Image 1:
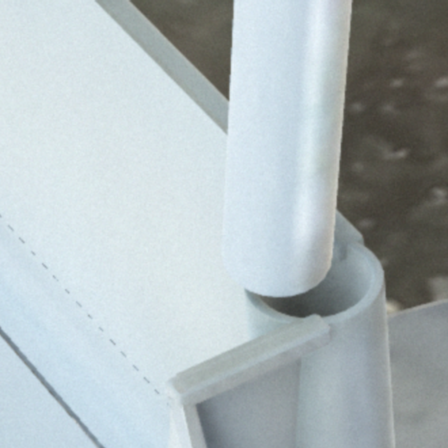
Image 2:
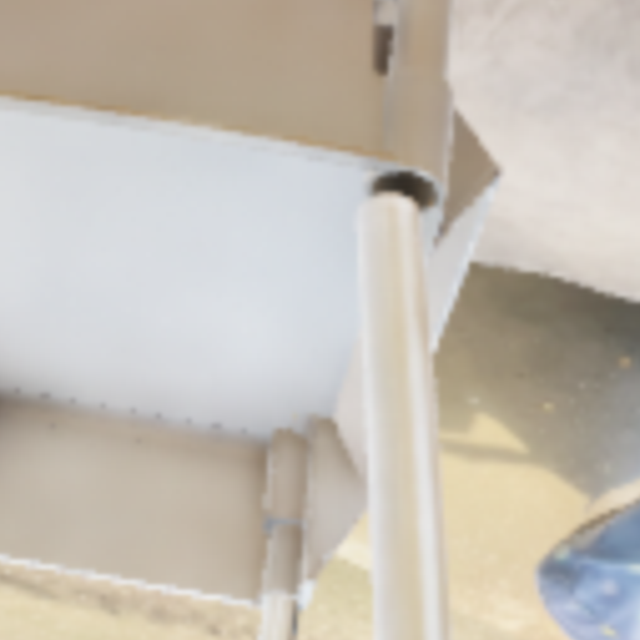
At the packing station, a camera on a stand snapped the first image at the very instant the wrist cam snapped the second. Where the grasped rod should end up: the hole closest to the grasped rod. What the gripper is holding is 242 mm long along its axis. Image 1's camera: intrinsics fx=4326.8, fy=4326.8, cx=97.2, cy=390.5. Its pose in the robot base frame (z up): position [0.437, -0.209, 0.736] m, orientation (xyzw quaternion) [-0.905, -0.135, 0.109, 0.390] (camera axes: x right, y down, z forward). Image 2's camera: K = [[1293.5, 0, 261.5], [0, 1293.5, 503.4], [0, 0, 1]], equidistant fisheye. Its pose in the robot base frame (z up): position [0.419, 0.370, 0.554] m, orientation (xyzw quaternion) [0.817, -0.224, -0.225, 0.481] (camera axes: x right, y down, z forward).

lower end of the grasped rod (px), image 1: (276, 257)
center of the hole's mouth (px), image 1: (313, 278)
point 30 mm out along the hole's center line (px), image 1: (299, 98)
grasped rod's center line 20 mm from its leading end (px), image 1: (283, 149)
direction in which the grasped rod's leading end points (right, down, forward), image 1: [-0.01, 0.66, 0.75]
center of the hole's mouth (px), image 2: (404, 193)
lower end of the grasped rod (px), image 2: (388, 213)
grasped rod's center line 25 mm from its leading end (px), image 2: (394, 303)
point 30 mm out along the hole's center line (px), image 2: (391, 301)
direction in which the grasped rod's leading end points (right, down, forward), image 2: [0.00, -0.89, 0.46]
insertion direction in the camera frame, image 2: [0.15, -0.89, 0.44]
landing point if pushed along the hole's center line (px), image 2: (389, 201)
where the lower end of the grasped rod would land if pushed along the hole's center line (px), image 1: (278, 278)

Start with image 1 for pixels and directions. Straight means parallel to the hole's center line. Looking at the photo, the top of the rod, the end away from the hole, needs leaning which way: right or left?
left

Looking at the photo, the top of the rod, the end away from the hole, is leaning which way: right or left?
right

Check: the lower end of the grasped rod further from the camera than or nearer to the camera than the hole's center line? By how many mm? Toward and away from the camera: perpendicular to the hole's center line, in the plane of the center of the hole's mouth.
0.7 mm further

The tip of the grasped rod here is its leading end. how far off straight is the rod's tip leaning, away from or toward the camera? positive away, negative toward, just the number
+6°

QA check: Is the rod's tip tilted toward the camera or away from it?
The tip is tilted 6° away from the camera.
